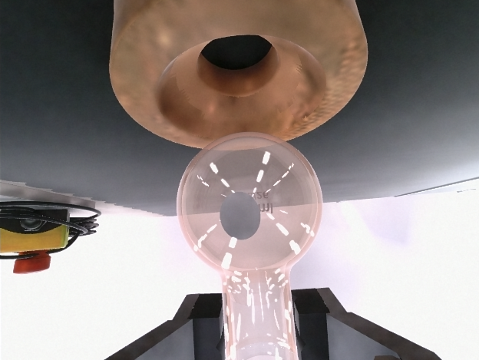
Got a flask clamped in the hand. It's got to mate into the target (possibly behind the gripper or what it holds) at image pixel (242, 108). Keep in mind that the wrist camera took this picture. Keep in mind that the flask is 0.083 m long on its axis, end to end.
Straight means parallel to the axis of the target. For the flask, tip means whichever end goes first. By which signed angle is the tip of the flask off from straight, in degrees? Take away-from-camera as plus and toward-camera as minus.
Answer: -7°

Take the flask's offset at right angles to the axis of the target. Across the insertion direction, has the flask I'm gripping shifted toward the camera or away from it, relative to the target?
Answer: It has shifted away from the camera.

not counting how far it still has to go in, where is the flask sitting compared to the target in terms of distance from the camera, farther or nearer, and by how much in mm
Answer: farther, 7.7 mm
